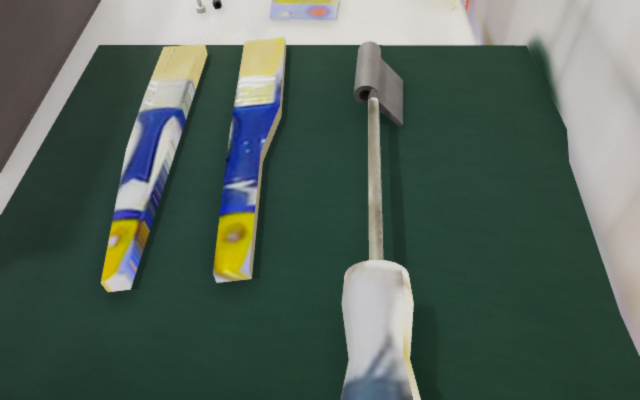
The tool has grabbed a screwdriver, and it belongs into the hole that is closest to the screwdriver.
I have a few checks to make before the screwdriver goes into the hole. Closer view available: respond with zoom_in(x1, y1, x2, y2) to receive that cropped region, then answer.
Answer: zoom_in(320, 30, 420, 130)
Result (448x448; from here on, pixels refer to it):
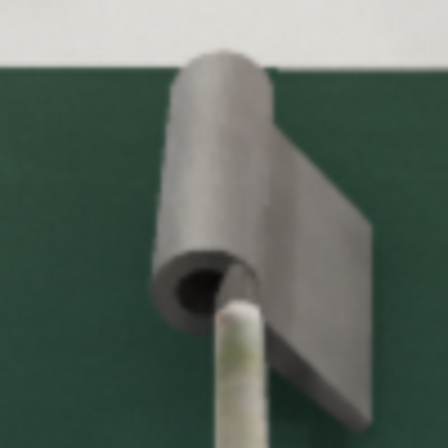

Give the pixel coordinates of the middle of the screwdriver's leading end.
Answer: [237, 269]

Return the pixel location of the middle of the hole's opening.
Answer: [206, 293]

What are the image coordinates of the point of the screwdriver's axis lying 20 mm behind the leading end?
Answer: [241, 375]

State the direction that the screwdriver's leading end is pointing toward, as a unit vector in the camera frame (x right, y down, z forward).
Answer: [0.05, -0.78, 0.63]

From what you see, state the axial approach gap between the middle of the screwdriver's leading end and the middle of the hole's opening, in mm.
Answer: 3 mm

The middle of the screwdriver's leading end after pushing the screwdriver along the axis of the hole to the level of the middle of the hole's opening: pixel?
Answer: [238, 256]

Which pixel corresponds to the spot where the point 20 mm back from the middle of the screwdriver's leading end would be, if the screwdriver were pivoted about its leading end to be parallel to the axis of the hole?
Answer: [230, 375]

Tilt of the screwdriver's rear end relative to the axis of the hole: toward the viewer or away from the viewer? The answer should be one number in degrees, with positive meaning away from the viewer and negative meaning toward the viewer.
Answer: 0

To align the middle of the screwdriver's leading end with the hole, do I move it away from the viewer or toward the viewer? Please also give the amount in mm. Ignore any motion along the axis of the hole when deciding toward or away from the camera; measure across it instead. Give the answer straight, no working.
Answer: Away, 6 mm

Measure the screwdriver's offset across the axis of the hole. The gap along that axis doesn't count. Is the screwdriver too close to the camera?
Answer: Yes.

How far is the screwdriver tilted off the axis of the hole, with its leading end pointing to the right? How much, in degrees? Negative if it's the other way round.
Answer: -4

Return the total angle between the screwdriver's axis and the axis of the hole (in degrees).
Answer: 4°
